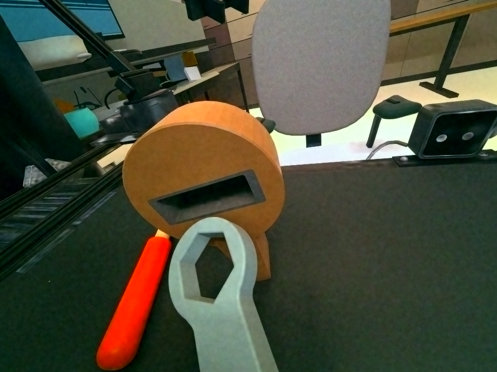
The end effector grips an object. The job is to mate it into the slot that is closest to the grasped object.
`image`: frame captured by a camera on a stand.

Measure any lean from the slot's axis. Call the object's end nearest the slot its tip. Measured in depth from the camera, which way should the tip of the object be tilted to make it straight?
Away from the camera
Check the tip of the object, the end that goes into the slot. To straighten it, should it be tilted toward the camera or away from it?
Away from it
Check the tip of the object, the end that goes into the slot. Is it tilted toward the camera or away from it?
Toward the camera
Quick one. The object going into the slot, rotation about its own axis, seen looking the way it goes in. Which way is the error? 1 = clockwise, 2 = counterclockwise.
2
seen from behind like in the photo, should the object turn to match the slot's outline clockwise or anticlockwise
clockwise
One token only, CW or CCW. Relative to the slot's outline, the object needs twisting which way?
CW
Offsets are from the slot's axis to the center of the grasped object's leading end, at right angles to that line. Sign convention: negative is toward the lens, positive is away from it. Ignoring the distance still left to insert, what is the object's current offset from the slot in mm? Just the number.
14
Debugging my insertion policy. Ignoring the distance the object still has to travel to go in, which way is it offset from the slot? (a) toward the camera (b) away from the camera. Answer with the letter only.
b
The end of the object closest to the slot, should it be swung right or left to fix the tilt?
It should be swung right.
